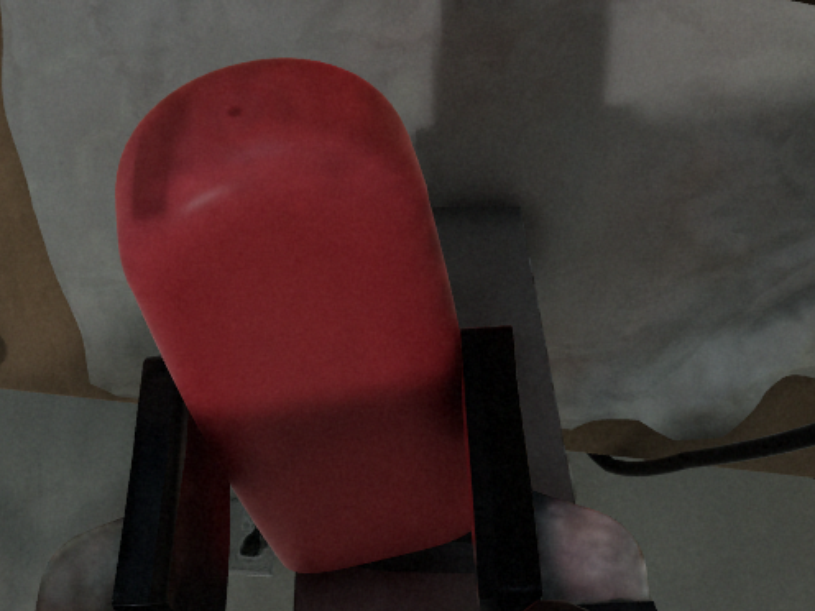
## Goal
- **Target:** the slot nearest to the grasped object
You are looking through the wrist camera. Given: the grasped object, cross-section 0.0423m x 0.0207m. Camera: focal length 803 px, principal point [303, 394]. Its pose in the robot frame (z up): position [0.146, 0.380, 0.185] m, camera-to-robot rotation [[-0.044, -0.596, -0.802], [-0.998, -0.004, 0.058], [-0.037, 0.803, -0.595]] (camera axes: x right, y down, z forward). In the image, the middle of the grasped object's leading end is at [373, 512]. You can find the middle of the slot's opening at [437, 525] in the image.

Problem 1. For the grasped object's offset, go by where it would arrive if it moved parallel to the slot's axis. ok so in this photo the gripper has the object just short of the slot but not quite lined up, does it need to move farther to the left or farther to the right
farther to the right
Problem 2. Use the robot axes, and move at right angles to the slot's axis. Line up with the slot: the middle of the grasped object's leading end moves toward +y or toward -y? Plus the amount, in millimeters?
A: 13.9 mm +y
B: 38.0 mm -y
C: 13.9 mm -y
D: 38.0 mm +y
C
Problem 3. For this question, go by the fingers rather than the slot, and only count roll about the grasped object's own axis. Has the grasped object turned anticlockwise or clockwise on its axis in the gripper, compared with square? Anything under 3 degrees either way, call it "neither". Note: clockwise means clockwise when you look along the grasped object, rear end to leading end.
anticlockwise
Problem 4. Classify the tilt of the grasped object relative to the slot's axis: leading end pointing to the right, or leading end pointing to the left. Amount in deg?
8 degrees right
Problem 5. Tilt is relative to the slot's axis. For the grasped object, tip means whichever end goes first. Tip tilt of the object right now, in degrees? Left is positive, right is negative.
-8°
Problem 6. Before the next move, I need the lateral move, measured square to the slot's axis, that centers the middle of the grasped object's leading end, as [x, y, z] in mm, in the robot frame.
[0.0, -13.9, -1.2]
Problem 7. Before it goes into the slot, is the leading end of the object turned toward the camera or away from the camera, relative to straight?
away
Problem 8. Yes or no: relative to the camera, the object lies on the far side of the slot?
No
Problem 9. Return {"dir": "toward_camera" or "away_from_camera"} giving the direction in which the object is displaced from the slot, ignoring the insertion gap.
{"dir": "toward_camera"}
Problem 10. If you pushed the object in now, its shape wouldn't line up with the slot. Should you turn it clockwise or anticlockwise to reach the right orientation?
Turn it clockwise.
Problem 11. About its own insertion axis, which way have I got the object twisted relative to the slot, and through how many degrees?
Counterclockwise, through 11 degrees.
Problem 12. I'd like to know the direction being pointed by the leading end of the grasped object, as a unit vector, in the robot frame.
[-0.98, -0.15, -0.12]
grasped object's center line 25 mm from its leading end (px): [355, 461]
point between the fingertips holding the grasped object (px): [332, 367]
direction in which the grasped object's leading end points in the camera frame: [0.20, 0.49, 0.85]
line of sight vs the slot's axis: 28 degrees
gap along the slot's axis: 8.0 mm
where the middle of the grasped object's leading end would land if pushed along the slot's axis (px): [372, 529]
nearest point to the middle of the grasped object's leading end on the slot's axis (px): [440, 507]
